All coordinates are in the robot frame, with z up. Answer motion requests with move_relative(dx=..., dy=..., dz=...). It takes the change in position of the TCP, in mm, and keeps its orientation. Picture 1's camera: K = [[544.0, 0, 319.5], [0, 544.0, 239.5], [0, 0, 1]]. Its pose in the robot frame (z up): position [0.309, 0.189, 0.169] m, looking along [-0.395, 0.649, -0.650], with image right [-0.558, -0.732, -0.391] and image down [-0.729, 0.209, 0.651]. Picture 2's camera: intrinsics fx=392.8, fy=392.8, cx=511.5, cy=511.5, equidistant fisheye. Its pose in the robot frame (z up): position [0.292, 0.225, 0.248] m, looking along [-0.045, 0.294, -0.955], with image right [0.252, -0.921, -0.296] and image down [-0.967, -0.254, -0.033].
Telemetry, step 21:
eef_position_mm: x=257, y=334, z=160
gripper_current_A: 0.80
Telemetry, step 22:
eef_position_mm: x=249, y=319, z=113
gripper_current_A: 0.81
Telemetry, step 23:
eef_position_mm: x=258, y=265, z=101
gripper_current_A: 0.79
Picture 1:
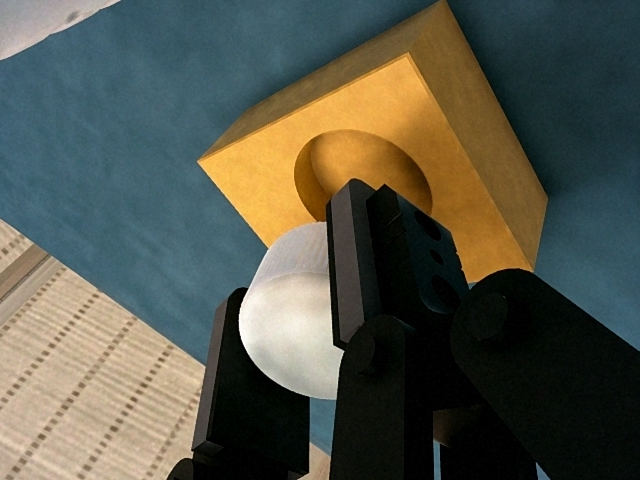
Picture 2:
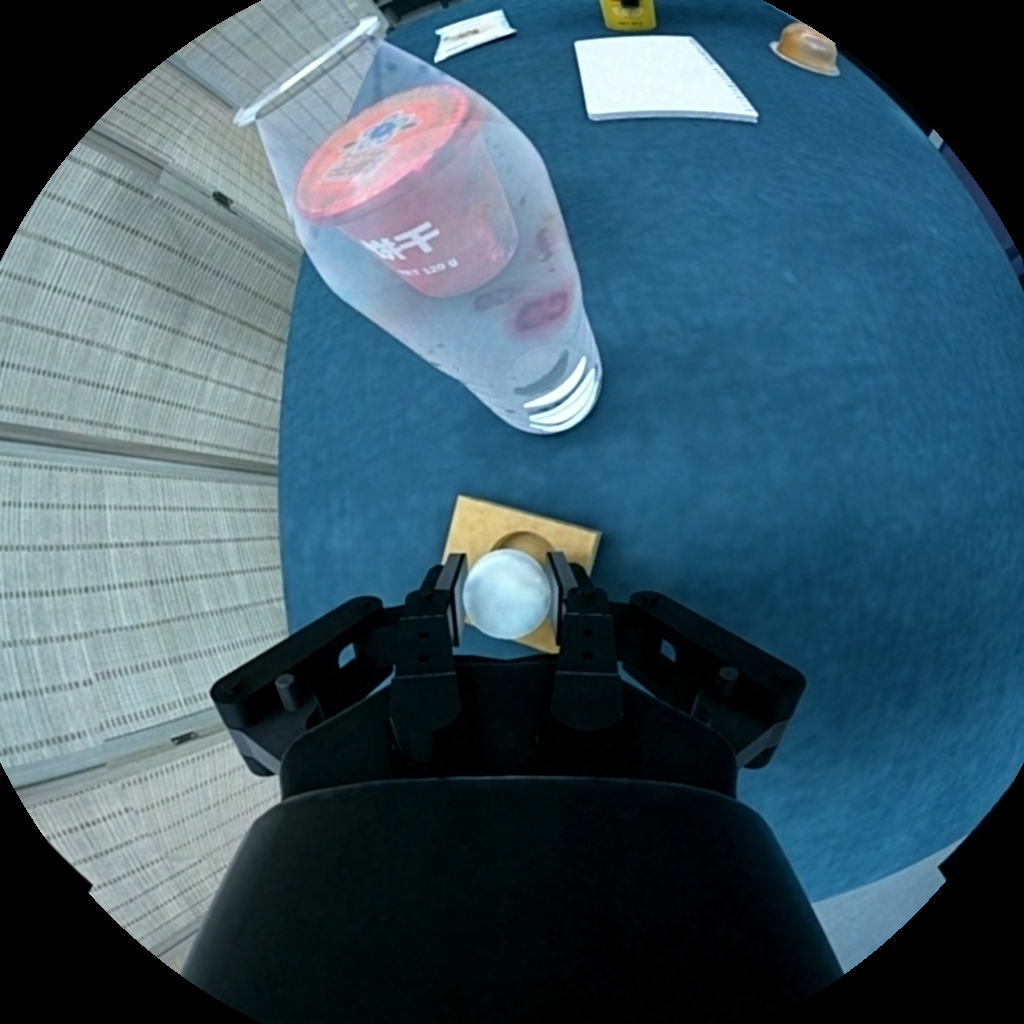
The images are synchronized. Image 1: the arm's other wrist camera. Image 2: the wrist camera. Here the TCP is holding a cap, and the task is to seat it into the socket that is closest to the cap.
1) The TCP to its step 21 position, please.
move_relative(dx=-1, dy=69, dz=59)
